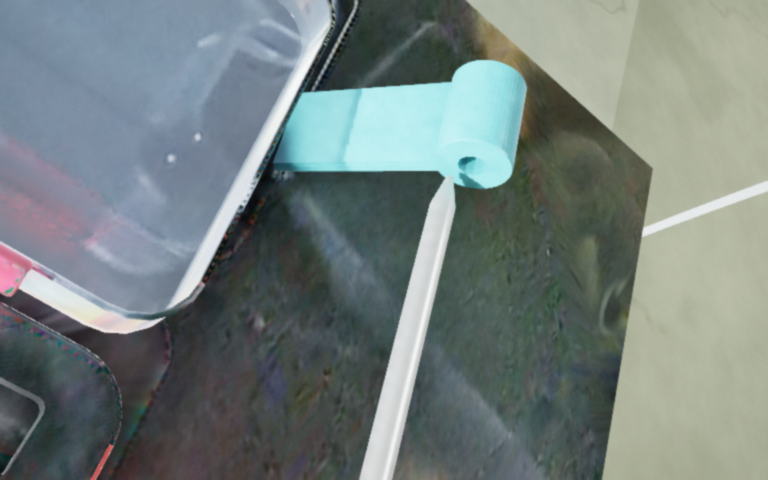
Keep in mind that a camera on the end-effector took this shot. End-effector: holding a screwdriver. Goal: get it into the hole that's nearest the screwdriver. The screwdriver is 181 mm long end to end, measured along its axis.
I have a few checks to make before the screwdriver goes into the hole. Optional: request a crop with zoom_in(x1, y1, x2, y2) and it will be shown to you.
zoom_in(380, 130, 580, 330)
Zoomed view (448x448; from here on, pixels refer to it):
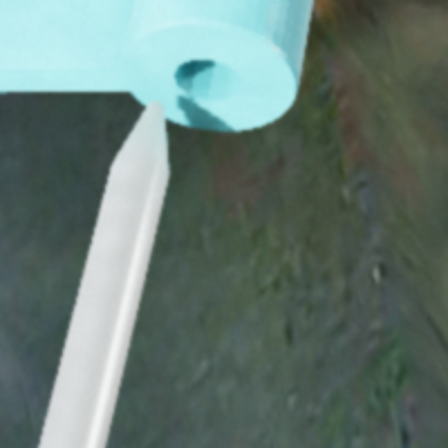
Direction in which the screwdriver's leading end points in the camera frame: [0.24, -0.81, 0.53]
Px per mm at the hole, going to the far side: 6.0
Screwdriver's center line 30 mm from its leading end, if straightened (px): [97, 376]

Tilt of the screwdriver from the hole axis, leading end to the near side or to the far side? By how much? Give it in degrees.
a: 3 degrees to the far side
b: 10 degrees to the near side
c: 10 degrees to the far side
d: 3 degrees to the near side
a
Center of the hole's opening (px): [208, 80]
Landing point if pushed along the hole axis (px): [162, 80]
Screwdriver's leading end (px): [156, 106]
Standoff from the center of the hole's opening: 3.2 mm

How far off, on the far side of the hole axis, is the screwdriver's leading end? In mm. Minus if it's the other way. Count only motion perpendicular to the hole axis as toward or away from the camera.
1.5

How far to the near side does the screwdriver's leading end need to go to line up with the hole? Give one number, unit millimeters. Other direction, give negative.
1.5

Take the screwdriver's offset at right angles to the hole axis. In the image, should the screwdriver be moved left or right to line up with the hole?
Right

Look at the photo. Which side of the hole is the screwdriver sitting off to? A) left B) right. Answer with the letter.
A

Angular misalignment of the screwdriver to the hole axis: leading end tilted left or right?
Right
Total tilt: 4 degrees
